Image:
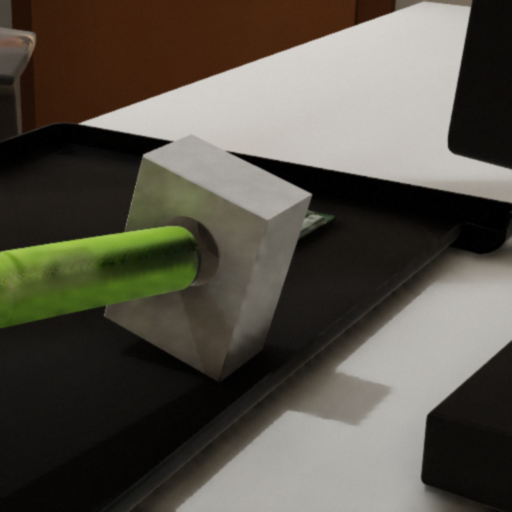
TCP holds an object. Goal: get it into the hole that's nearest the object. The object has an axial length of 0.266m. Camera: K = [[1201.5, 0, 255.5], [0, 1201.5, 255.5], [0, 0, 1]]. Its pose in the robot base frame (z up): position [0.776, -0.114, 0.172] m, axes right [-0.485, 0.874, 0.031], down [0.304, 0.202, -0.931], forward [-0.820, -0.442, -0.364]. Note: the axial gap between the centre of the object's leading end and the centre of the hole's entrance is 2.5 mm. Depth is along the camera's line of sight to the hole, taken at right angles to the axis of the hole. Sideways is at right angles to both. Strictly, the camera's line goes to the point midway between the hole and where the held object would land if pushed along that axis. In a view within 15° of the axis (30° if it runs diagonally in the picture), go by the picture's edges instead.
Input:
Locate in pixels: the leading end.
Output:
[180, 256]
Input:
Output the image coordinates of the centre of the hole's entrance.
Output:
[187, 251]
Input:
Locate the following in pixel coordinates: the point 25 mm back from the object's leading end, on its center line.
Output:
[119, 267]
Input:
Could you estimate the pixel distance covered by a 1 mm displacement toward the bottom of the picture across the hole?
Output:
3.4
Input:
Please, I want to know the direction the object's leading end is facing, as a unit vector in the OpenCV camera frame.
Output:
[0.63, -0.12, 0.77]
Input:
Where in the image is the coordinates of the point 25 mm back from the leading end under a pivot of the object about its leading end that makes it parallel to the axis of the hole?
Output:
[132, 284]
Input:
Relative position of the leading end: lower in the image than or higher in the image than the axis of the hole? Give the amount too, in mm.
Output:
0 mm
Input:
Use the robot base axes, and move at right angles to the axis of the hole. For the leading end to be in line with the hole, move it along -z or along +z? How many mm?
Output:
1 mm +z
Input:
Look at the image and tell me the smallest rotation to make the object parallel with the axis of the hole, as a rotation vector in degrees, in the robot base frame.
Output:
[0, 8, 11]
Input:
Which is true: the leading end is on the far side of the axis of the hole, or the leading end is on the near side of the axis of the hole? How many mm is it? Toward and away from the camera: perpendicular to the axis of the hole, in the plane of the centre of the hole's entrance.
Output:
1 mm to the far side
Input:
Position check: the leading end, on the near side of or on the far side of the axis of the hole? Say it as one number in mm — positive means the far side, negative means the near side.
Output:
+1
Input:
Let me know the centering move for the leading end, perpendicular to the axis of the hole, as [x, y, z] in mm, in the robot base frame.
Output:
[0.0, 1.0, 1.1]
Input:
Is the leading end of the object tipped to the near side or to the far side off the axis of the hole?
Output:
Near side
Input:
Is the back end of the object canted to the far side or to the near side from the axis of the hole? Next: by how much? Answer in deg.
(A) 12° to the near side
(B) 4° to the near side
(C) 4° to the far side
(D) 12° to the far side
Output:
C
